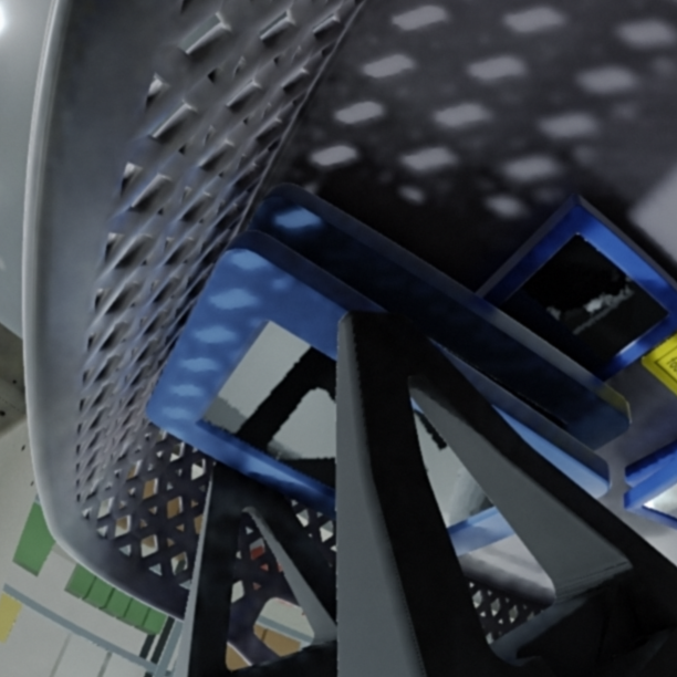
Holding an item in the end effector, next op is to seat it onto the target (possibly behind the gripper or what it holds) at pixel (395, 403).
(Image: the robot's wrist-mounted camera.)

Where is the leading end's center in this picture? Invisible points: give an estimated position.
(370, 436)
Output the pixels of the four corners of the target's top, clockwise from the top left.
(265, 186), (640, 425), (466, 523), (181, 378)
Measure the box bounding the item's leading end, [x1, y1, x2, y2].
[150, 216, 618, 548]
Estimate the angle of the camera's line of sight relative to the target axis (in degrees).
50
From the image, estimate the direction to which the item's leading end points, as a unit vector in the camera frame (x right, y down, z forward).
[0.21, -0.69, 0.69]
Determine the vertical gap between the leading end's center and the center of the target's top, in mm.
9.3
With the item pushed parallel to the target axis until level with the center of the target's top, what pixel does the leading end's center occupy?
(378, 408)
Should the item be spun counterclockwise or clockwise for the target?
Counterclockwise
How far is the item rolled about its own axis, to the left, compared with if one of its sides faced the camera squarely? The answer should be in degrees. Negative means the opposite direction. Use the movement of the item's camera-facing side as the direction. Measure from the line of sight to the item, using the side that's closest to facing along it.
-26
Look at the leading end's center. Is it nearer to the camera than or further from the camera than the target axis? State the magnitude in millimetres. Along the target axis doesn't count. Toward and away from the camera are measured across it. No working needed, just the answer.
3.8 mm further
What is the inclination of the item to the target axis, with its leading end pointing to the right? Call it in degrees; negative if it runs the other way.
-1
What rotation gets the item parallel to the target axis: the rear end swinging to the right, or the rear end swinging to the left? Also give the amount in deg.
1 degree left
